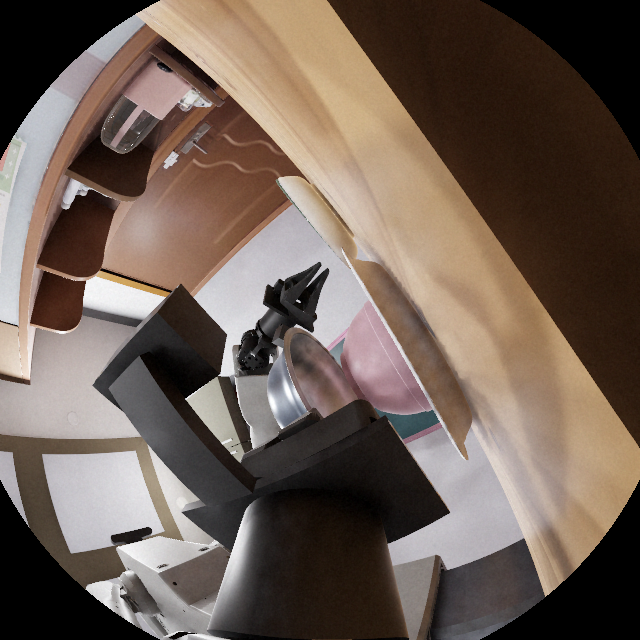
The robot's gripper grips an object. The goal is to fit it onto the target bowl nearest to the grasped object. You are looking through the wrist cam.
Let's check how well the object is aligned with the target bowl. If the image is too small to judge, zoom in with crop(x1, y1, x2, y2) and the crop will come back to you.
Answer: crop(250, 310, 440, 500)
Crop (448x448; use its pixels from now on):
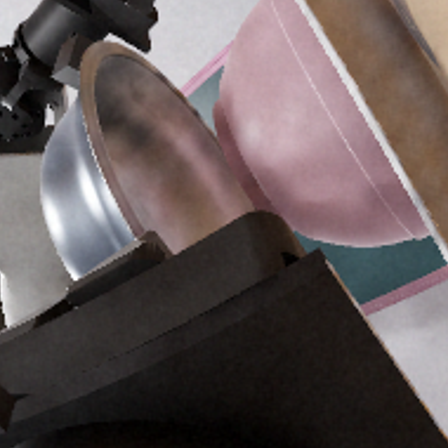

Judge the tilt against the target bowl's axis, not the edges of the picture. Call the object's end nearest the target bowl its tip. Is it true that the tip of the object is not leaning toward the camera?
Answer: Yes

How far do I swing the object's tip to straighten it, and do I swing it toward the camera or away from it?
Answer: 4.1°, toward the camera

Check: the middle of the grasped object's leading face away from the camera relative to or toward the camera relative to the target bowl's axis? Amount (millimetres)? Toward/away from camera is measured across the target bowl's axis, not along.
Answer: Can't tell exactly from this view: probably between 11 mm toward and 4 mm away. A closer look or another angle would help.

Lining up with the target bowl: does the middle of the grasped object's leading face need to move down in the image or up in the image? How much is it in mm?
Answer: down, 3 mm

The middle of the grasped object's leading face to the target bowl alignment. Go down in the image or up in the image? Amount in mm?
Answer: down, 3 mm

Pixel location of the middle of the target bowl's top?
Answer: [256, 164]

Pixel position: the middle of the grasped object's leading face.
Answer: [201, 187]

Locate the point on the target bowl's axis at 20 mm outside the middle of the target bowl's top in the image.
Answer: [218, 186]

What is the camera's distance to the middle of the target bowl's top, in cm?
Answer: 25.3 cm

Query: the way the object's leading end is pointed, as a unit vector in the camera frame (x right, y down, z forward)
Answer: [0.80, -0.56, -0.21]

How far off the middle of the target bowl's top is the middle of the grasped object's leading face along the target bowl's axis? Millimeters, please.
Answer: 25 mm

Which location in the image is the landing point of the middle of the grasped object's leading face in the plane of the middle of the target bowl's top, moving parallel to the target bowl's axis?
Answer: [249, 160]

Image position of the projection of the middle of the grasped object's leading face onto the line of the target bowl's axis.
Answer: [209, 191]
